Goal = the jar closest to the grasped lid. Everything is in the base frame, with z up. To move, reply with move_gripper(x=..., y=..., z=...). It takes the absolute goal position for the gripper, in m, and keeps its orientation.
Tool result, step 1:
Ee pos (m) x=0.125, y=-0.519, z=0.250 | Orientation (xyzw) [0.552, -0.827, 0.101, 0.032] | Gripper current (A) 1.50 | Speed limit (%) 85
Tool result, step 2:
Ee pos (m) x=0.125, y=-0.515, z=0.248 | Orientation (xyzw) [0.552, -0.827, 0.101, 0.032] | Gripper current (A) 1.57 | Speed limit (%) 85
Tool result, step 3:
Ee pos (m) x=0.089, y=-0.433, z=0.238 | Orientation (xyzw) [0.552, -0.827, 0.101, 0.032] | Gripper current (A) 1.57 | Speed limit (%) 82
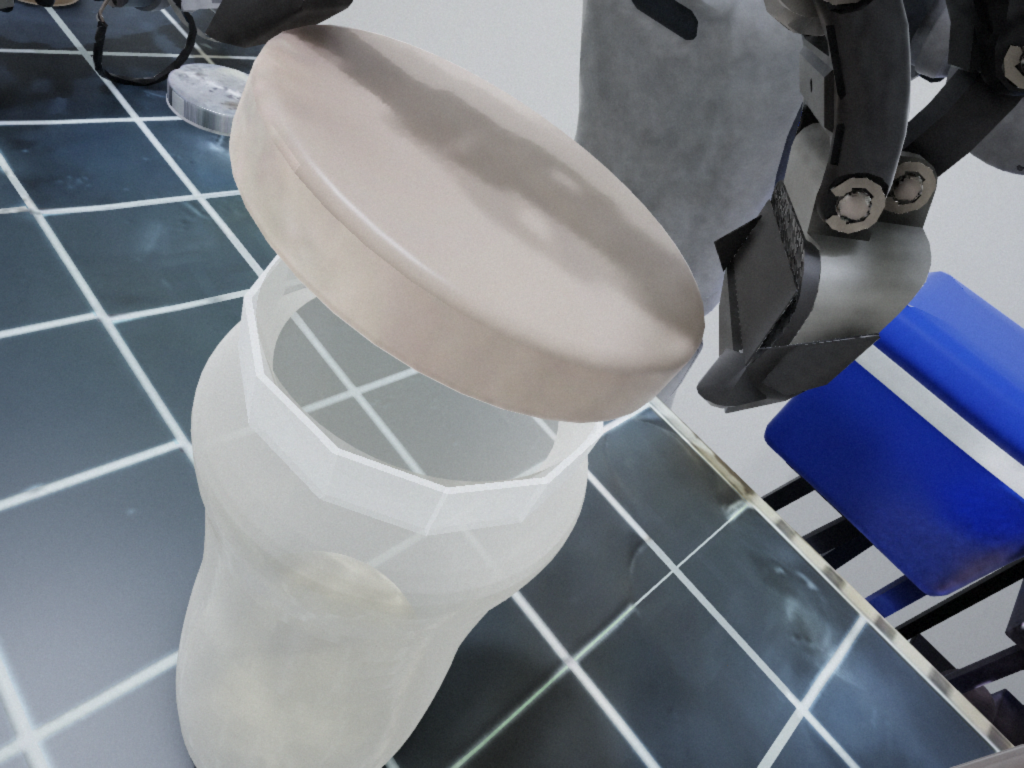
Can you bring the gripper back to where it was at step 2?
move_gripper(x=0.125, y=-0.515, z=0.248)
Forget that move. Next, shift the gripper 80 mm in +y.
move_gripper(x=0.089, y=-0.353, z=0.238)
